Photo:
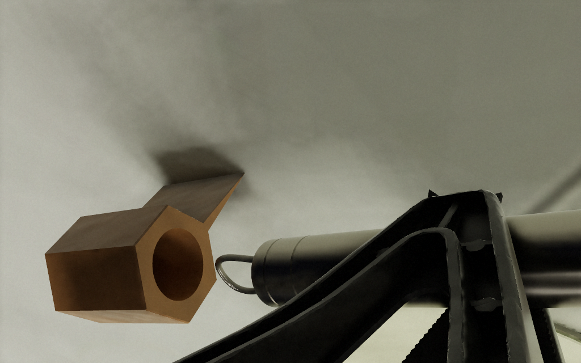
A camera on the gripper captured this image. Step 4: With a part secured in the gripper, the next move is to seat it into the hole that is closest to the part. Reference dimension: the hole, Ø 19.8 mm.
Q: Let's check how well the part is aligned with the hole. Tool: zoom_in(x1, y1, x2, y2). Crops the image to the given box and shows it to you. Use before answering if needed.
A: zoom_in(20, 3, 380, 363)
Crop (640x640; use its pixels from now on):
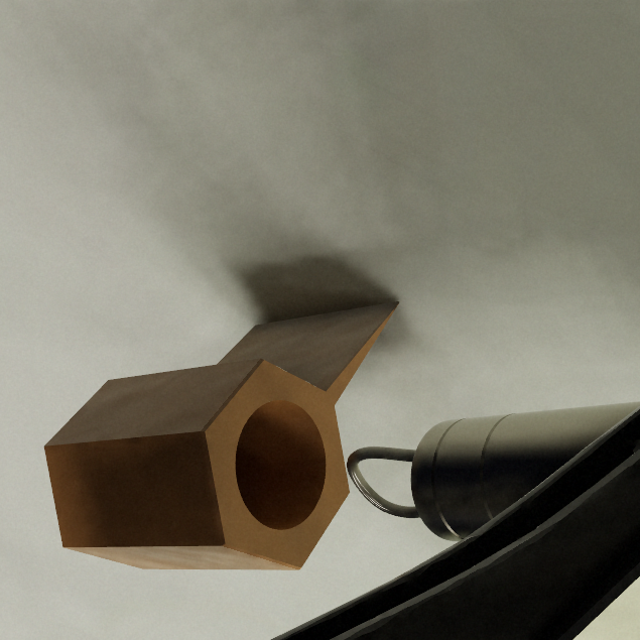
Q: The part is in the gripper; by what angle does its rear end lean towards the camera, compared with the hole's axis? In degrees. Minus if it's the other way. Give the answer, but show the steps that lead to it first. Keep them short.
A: If it were straight, the part would be seen about 50° from end-on
It's seen about 43° from end-on
Its rear end leans 50 - 43 = 7° closer to the camera, so its leading end points farther from the camera
Answer: 7
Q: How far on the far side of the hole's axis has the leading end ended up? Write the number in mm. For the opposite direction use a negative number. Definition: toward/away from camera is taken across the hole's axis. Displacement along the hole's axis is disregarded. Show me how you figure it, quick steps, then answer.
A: Leading end at [357, 484], hole at [282, 464]
Gap along the axis ≈ 20.9 mm
Pushed straight in, it lands at [247, 490]
Its miss has a component of 35.8 px closer to the camera
Scale that way ≈ 4.77 px/mm
Offset = 35.8 / 4.77 = 7.5 mm
Answer: -7.5
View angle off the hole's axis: 46 deg
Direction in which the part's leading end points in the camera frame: [-0.76, 0.14, 0.63]
